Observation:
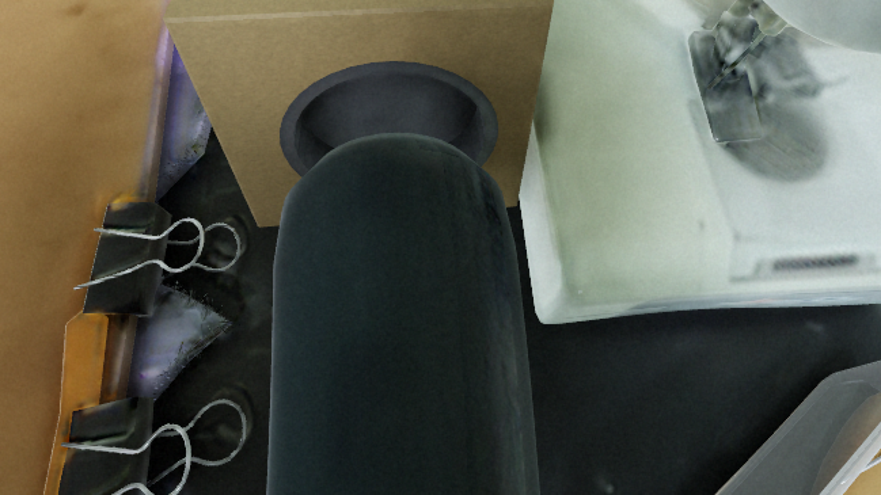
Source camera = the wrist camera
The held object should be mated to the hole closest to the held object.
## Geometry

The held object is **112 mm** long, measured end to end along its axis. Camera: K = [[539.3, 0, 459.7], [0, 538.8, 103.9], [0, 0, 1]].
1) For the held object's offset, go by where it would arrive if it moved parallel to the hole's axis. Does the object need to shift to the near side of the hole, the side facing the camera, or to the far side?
far

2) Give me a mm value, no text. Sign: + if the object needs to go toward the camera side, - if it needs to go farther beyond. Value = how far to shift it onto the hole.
-6.3
